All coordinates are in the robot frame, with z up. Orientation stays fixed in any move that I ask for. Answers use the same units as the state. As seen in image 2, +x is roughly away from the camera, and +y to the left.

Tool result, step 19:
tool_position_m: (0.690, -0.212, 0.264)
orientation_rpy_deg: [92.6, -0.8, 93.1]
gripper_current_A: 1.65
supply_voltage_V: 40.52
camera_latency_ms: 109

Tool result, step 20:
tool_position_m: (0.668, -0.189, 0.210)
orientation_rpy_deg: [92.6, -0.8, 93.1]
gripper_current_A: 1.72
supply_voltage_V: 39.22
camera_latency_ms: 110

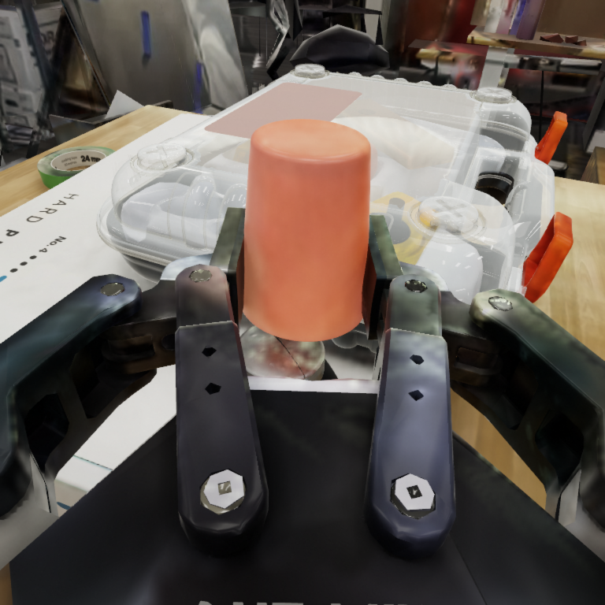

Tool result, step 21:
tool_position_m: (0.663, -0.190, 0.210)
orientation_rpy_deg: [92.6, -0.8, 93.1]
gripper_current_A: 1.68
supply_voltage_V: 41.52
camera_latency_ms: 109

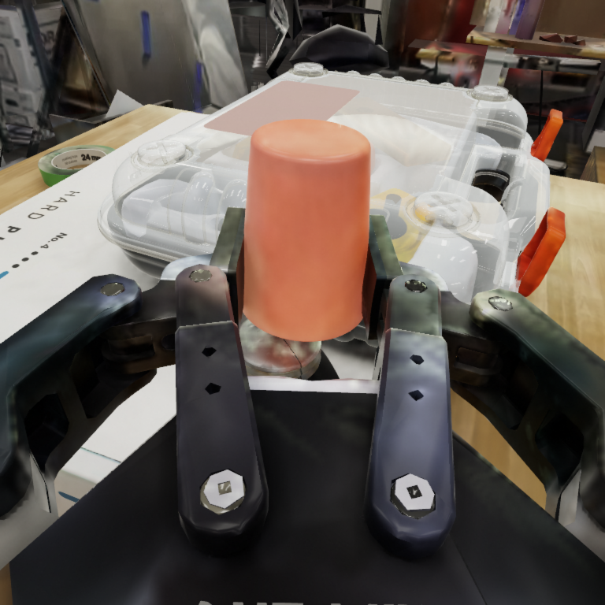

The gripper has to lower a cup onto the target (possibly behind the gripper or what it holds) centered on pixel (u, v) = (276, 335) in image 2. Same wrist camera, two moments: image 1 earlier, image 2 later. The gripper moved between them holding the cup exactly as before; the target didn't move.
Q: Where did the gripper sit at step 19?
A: (0.690, -0.212, 0.264)
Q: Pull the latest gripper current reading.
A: 1.68 A
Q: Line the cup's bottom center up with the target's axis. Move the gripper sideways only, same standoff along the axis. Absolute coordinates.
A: (0.662, -0.182, 0.210)
